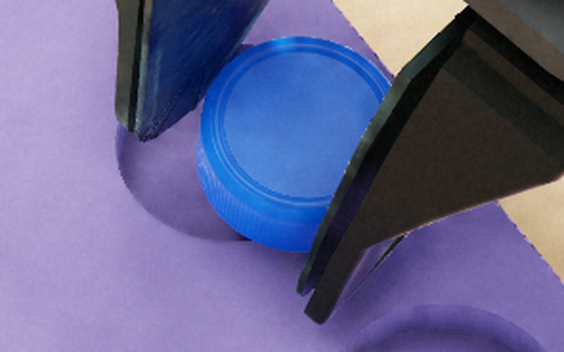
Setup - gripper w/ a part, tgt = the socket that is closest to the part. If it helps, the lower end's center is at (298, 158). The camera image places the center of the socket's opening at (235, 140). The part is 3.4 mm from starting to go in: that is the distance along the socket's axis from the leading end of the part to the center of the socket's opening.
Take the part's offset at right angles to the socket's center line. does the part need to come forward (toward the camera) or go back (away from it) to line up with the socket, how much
back, 6 mm
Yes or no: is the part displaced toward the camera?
Yes
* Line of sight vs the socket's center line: 34 deg
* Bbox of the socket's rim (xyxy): [115, 44, 354, 241]
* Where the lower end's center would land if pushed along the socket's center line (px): (298, 170)
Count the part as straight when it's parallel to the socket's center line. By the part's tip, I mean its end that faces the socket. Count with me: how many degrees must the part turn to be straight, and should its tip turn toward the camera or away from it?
9 degrees, toward the camera.
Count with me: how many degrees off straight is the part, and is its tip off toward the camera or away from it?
9 degrees, away from the camera.
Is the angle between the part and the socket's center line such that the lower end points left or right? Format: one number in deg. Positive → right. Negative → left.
-4
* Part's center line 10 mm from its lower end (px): (303, 129)
